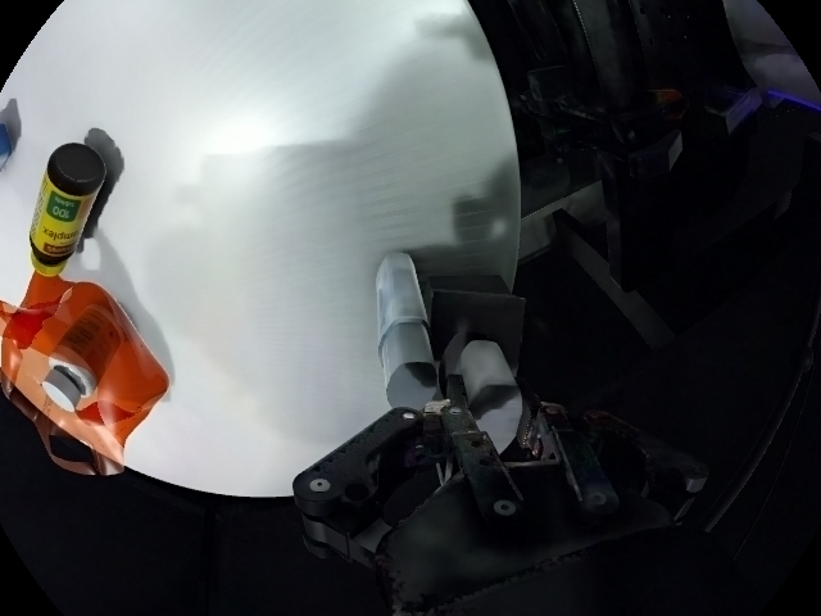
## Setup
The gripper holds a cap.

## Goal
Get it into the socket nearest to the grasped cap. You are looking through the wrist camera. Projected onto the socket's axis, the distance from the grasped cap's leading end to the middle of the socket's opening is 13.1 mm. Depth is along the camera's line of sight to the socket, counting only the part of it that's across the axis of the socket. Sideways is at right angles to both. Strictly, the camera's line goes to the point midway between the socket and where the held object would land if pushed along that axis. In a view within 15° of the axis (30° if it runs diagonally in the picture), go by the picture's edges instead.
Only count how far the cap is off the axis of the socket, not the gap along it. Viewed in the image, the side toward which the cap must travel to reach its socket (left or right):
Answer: Left
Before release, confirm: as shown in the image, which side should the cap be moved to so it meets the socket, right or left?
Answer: Left
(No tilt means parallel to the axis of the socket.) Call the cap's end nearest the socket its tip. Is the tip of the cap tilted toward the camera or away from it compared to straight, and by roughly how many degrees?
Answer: Toward the camera, 11°
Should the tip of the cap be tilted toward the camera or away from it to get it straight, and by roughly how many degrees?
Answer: Away from the camera, 11°
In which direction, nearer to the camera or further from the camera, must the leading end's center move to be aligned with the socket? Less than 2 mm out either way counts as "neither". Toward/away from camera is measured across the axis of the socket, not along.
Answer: neither
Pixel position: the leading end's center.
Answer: x=477, y=376
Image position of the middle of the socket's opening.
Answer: x=467, y=372
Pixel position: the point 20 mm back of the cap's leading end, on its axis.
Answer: x=483, y=395
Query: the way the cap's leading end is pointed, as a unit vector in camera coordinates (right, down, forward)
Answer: [0.03, -0.32, 0.95]
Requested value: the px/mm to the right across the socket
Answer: 1.6
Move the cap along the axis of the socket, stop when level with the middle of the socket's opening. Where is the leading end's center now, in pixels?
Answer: x=474, y=369
